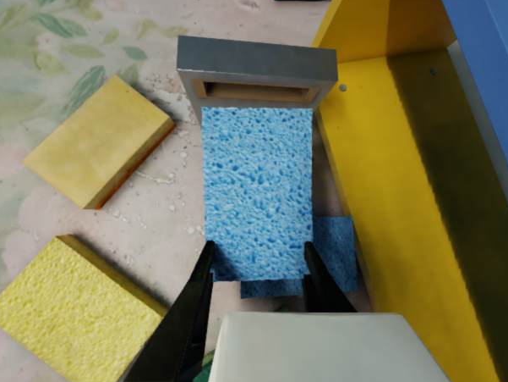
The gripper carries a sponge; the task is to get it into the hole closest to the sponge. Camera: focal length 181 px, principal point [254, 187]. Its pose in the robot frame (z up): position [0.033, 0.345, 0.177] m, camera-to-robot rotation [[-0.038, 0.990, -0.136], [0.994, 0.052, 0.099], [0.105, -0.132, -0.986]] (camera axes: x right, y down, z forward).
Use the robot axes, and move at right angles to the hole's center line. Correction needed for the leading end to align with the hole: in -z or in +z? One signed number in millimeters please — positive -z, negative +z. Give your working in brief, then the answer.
Move right ≈ 0.1 mm, along [-0.04, 0.99, 0.12]
Move away from the camera ≈ 3.9 mm, along [-0.01, 0.12, -0.99]
z: 0.1 × 0.12 + 3.9 × -0.99 = -3.8 mm
=> 3.8
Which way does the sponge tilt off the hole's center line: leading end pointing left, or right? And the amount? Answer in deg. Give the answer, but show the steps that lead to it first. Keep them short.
Leading end at [256, 111]
50 mm back along its center line: [257, 180]
If it were straight, that would be at [257, 179]
The difference has a component of 0.5 px right
At about 1.41 px/mm, that's 0.5 / 1.41 = 0.4 mm
Its rear end leans asin(0.4 / 50) = 0° that way
=> 0°
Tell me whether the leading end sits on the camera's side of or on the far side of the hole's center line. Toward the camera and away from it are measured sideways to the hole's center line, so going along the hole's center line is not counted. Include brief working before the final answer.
Leading end at [256, 111], hole at [256, 92]
Gap along the axis ≈ 17.5 mm
Pushed straight in, it lands at [256, 89]
Its miss has a component of 3.5 px towards the camera
Scale that way ≈ 0.88 px/mm
Offset = 3.5 / 0.88 = 4.0 mm
=> Camera's side
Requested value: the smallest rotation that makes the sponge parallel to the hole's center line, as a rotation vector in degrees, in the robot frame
[0, -9, -2]
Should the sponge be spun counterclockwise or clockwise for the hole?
Clockwise
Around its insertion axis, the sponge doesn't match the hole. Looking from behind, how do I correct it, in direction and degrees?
Clockwise by 4°
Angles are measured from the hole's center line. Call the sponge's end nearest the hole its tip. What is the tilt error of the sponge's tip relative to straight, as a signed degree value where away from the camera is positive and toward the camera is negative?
-9°
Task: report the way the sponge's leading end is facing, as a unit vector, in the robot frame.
[-0.99, -0.07, 0.15]
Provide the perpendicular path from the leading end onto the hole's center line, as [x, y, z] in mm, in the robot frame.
[0.0, 0.6, -3.9]
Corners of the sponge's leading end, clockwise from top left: [200, 106], [312, 106], [305, 115], [206, 115]
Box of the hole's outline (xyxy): [202, 81, 310, 102]
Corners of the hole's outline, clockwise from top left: [202, 81], [310, 88], [301, 102], [206, 96]
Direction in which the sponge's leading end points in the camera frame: [-0.02, -1.00, -0.02]
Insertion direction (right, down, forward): [-0.01, -0.99, 0.13]
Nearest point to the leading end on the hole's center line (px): [257, 114]
